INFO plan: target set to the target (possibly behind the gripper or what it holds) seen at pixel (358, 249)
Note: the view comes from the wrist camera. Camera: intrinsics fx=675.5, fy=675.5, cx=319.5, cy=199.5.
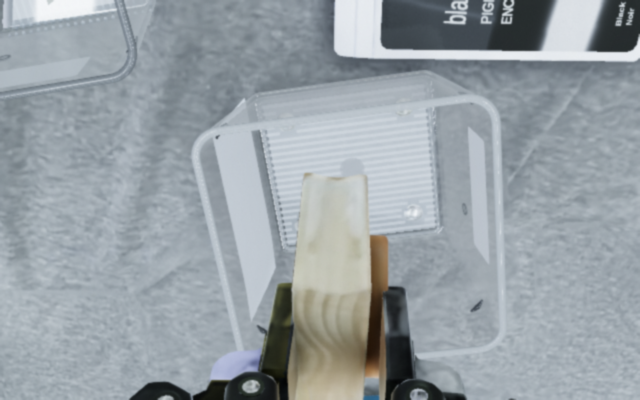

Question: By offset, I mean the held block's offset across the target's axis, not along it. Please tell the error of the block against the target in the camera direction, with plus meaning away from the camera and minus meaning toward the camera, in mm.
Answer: -11.2 mm

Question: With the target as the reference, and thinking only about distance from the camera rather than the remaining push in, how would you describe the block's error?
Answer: Closer to the camera than the target

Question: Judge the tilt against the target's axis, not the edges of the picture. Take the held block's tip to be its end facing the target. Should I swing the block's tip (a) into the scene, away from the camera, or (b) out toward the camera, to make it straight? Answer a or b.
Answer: a

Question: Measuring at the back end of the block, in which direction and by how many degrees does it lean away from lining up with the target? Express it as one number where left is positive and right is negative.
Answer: +2°

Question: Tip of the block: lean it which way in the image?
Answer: Left

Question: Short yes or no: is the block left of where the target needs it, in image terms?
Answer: Yes

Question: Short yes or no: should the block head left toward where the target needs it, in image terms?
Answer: No
